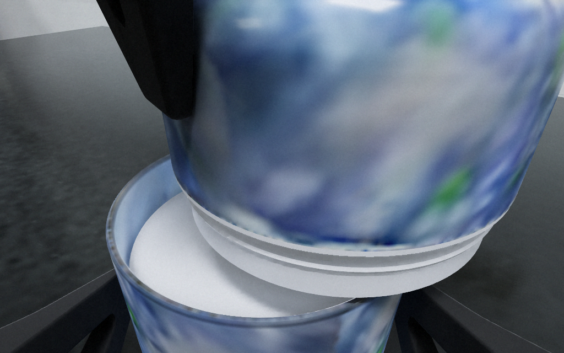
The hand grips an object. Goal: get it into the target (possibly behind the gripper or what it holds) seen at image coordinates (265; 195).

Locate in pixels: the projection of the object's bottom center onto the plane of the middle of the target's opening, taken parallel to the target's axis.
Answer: (331, 194)

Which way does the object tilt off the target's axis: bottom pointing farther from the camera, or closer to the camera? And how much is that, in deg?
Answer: 0°

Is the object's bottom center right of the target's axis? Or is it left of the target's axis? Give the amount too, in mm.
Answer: right, 20 mm

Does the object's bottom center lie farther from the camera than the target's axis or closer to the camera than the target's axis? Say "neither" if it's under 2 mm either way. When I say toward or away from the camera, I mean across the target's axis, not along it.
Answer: farther

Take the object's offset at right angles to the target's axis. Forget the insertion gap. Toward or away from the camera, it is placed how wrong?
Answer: Too far away from the camera

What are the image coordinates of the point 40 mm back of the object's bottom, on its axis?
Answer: (343, 48)

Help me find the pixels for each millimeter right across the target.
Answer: 3.3

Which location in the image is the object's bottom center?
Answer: (331, 187)

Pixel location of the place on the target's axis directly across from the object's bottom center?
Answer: (265, 189)
